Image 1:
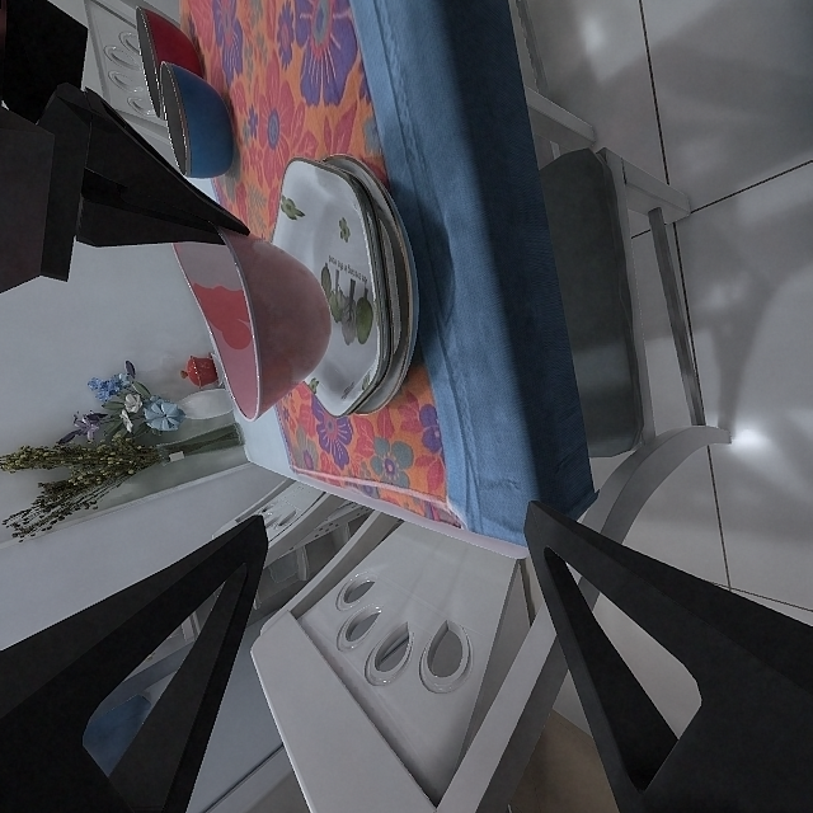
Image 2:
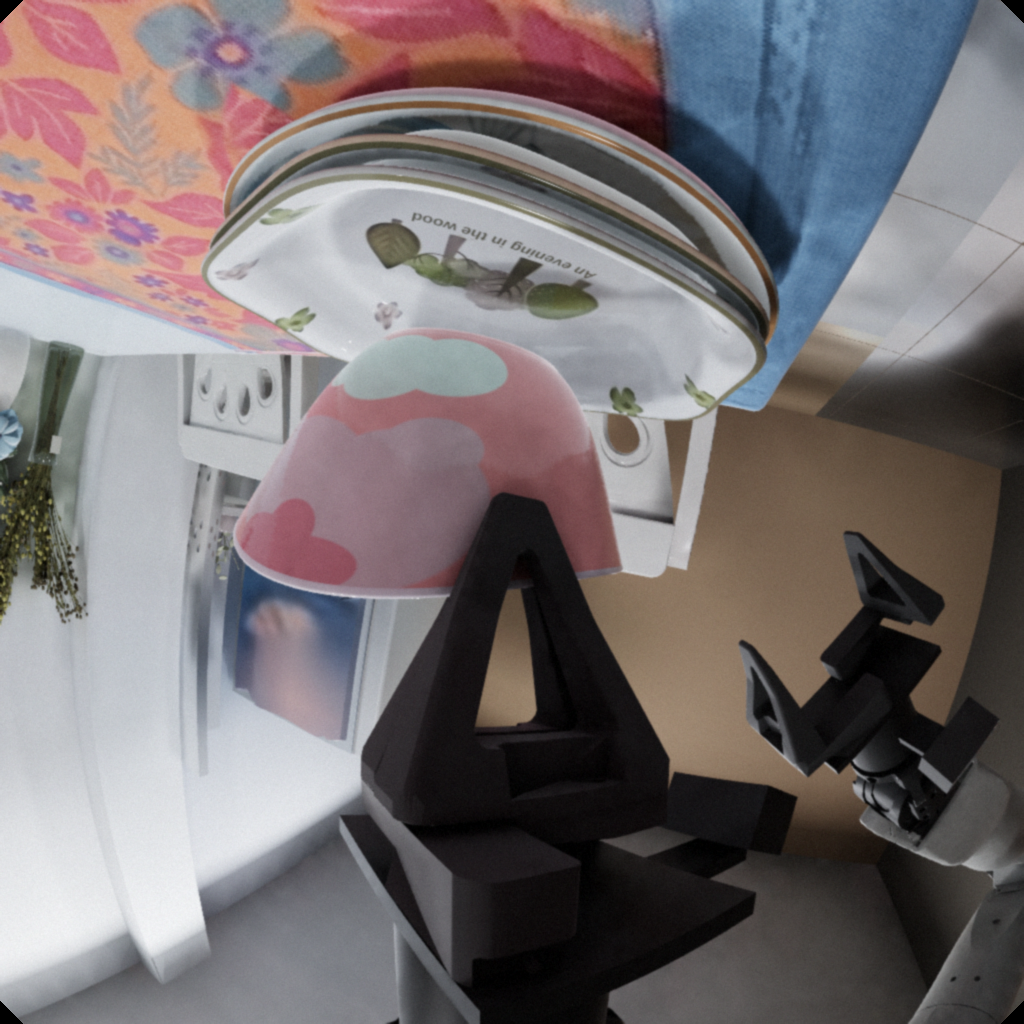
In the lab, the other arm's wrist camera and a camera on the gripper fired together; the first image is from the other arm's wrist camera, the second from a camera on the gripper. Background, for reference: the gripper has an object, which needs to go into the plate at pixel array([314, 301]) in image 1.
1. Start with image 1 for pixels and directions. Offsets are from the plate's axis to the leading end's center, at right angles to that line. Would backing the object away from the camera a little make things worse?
Yes
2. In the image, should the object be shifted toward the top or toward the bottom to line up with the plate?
Toward the top
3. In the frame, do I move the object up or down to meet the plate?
up
